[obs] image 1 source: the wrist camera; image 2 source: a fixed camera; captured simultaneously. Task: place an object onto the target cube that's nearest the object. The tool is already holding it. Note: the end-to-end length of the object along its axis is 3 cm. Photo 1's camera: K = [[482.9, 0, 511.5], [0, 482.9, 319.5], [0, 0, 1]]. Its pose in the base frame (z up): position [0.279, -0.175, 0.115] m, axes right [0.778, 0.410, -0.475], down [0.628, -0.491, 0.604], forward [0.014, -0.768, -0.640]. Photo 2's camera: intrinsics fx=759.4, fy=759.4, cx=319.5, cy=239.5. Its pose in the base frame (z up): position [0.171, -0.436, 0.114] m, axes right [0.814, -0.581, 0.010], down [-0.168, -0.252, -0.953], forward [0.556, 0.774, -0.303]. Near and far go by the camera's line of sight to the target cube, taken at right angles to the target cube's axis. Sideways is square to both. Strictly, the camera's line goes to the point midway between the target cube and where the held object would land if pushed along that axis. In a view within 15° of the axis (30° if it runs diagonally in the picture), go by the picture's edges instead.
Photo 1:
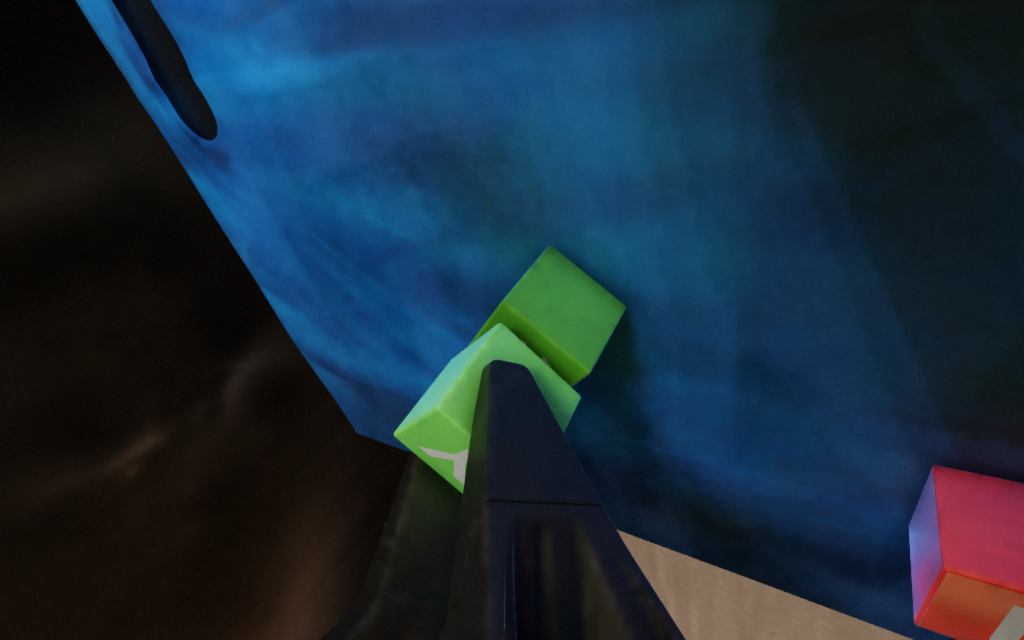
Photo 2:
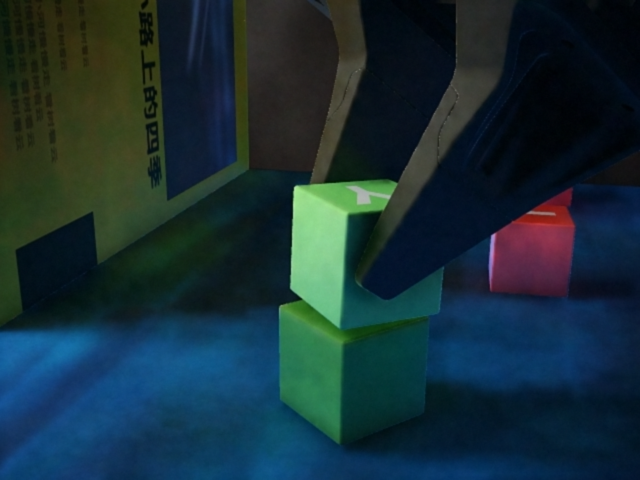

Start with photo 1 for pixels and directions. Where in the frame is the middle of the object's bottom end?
(513,376)
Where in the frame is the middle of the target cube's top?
(521,362)
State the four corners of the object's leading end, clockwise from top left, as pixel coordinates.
(451,358), (501,320), (583,396), (522,421)
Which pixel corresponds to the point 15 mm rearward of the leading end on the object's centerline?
(487,416)
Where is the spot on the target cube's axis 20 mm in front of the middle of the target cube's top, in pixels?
(485,413)
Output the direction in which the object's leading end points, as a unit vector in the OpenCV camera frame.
[0.46, -0.63, 0.63]
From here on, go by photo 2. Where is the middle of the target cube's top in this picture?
(353,310)
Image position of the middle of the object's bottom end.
(362,301)
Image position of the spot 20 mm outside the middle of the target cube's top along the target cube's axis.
(355,240)
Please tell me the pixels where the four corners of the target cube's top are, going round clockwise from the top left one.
(277,304), (362,282), (431,315), (342,343)
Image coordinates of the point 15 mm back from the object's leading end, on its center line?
(366,248)
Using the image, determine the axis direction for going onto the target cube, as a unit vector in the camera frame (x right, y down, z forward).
[-0.01, 0.95, 0.30]
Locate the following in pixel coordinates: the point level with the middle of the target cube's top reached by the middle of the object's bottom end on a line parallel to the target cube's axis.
(362,313)
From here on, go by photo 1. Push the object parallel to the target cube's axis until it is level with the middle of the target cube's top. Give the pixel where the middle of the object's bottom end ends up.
(518,368)
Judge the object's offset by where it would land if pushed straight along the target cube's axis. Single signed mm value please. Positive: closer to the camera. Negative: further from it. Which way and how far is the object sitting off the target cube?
-3
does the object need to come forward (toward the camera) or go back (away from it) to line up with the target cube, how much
forward, 3 mm
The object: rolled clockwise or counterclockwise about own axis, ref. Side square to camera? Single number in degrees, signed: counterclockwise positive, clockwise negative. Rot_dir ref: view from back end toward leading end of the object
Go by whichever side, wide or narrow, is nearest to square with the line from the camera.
-16
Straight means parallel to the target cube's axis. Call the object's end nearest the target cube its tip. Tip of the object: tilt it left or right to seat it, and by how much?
Right by 2°
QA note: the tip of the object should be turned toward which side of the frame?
Right
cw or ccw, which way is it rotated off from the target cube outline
cw
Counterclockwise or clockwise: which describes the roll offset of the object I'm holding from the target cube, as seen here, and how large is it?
Clockwise, 9°.
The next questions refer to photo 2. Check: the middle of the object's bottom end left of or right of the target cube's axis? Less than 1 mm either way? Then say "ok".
Right
